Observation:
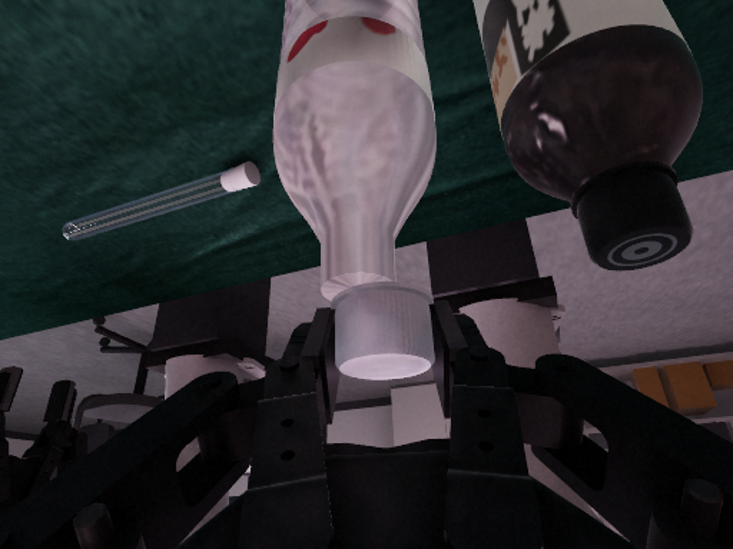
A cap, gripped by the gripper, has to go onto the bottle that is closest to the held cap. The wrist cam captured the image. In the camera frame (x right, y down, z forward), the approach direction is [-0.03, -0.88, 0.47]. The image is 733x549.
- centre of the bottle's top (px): (358, 290)
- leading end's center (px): (382, 304)
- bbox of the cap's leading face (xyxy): [331, 281, 433, 323]
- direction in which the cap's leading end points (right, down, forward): [-0.03, -0.88, 0.46]
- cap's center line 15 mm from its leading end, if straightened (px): (384, 346)
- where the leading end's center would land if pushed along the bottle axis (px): (381, 289)
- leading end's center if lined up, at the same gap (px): (359, 305)
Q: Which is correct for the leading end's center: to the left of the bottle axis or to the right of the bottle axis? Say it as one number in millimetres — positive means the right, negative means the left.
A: 7.8
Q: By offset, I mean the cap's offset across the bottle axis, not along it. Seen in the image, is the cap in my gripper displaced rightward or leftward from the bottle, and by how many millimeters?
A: Rightward, 7.8 mm
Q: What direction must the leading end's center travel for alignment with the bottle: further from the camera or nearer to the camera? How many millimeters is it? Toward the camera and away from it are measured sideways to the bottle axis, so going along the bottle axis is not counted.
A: 0.2 mm further
